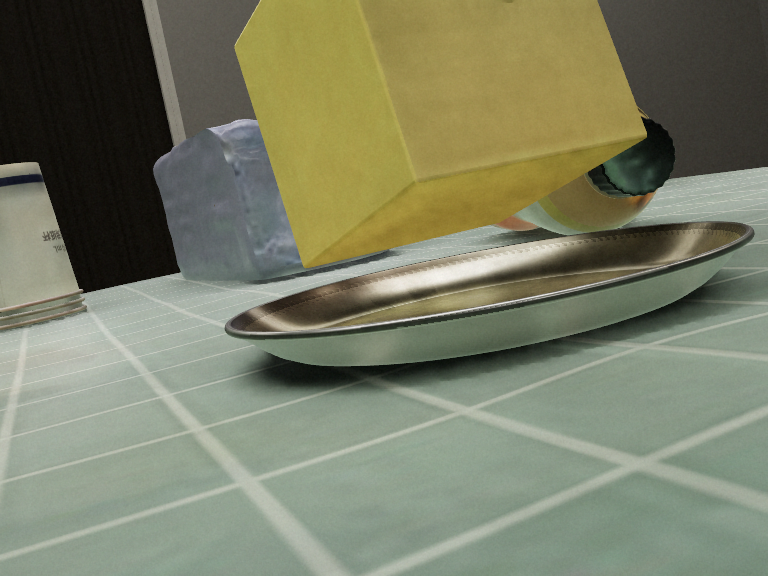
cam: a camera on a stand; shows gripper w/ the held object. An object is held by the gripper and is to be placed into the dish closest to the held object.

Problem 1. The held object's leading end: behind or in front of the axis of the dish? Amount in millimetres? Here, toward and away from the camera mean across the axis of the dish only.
Hard to tell from this view: probably between 7.0 mm in front and 4.0 mm behind. I'd look again from closer, or from another side.

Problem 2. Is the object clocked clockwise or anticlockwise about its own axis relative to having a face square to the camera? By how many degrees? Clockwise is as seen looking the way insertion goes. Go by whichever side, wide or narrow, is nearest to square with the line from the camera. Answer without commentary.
Anticlockwise, 35°

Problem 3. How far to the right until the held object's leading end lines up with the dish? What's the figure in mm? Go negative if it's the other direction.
0.1

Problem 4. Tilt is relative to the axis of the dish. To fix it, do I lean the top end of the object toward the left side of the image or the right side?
Right side

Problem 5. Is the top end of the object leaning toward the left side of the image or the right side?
Left side

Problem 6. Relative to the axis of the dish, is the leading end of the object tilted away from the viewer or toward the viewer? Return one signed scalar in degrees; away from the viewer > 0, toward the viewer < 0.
-12

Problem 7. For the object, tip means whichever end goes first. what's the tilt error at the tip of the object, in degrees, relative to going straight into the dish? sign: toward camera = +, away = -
+12°

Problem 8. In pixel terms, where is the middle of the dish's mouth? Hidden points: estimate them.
(479, 273)

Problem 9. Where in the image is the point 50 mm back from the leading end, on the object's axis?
(408, 38)

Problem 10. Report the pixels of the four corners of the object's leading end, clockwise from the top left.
(303, 270), (416, 183), (650, 136), (500, 223)

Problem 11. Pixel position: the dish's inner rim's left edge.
(241, 316)

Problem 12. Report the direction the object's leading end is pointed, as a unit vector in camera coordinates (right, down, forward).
[0.31, 0.94, -0.12]

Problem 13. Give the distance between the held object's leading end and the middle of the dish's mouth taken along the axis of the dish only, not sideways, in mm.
18.0 mm

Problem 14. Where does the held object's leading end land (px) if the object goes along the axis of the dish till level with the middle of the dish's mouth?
(478, 272)
